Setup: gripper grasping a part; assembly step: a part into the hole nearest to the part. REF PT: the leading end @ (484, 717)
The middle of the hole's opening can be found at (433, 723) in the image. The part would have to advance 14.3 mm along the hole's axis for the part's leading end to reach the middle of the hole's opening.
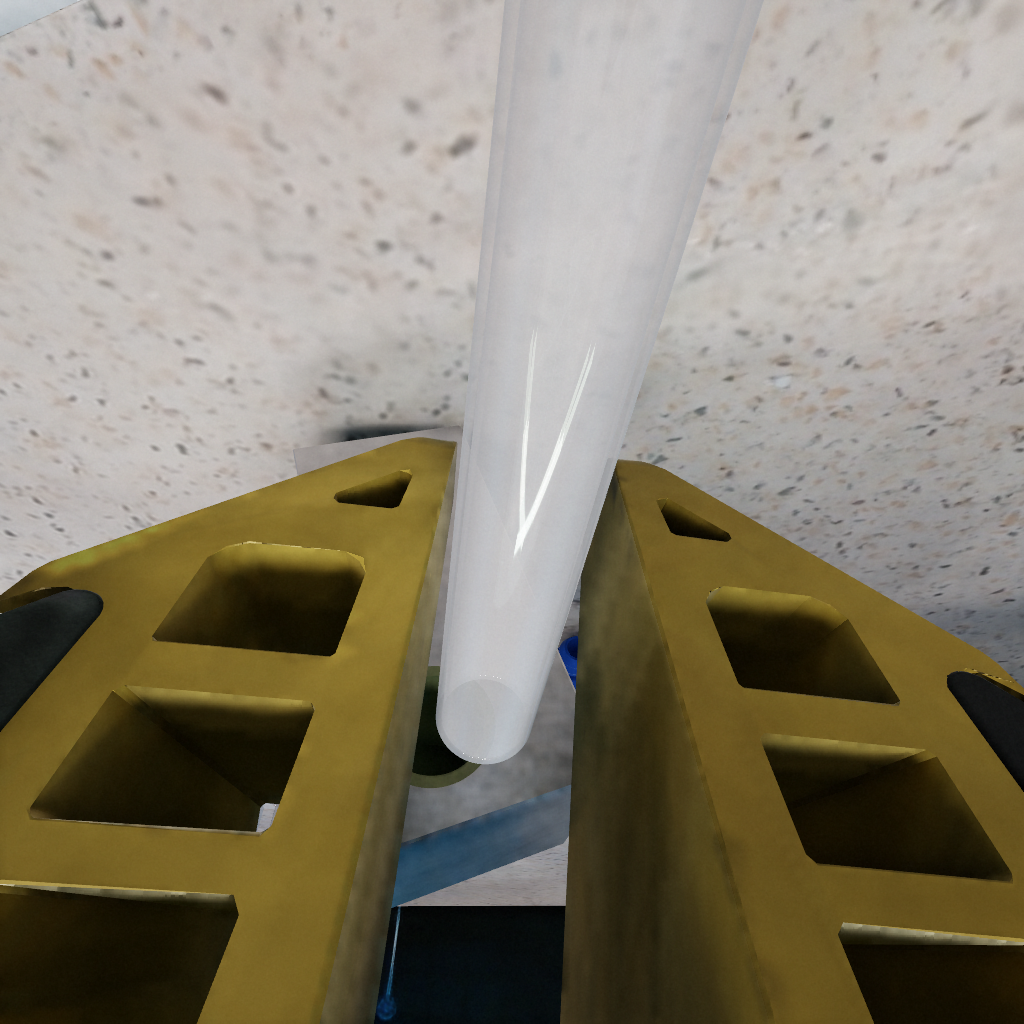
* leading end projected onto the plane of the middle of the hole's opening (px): (477, 752)
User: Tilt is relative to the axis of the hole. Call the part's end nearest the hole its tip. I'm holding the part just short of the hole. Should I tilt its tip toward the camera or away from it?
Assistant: Away from the camera.
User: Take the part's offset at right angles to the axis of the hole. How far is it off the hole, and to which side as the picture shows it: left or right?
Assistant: 8 mm to the right
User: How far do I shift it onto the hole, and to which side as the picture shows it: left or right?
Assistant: 8 mm to the left
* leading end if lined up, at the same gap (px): (435, 685)
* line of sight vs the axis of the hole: 22°
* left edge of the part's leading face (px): (436, 712)
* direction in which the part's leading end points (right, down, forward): [-0.13, 0.72, 0.68]
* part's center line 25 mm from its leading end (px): (504, 617)
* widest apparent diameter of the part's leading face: 96 px
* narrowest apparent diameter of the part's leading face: 89 px
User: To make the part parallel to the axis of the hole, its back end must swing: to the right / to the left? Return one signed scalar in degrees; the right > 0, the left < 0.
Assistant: -1
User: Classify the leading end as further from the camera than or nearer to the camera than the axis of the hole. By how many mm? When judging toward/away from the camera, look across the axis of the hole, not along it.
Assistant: nearer, 4 mm
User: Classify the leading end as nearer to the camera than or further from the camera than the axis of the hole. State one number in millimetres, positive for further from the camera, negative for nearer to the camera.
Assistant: -4
